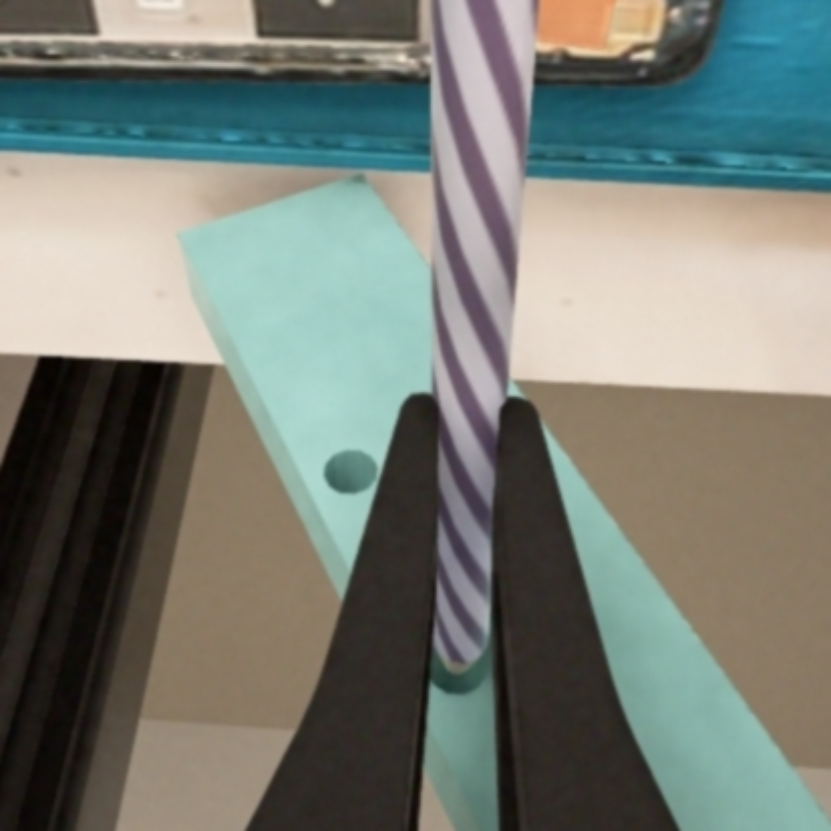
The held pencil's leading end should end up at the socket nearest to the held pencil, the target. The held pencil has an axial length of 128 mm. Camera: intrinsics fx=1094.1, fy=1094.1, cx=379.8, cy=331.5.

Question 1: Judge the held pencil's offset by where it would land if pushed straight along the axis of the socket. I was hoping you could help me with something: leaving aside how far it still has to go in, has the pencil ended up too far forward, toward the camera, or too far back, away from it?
forward
